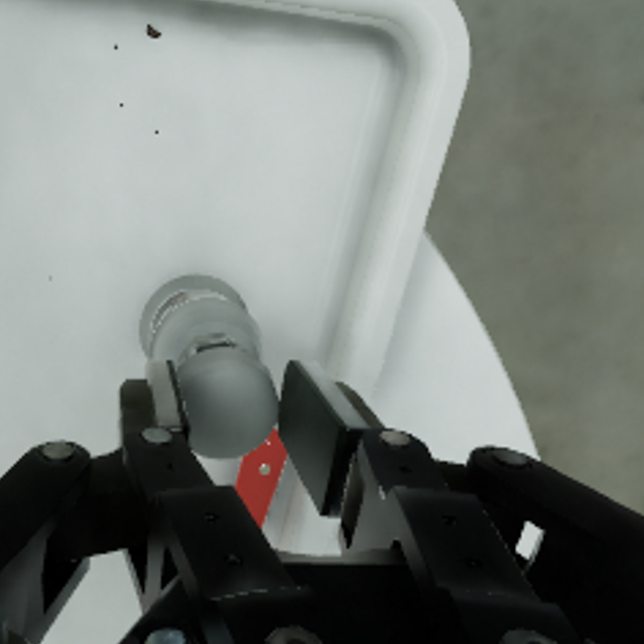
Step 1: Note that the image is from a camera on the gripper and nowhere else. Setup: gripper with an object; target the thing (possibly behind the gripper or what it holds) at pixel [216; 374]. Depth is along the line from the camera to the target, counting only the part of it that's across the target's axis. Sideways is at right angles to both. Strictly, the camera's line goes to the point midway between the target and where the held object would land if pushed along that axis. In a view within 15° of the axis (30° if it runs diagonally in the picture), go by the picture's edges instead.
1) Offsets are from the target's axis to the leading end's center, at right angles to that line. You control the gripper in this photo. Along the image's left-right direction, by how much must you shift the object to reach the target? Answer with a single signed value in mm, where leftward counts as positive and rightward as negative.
-2 mm
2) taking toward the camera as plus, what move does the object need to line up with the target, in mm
-3 mm
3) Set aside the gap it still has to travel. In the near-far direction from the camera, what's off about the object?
It's too near the camera.
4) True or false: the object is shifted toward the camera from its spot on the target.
True
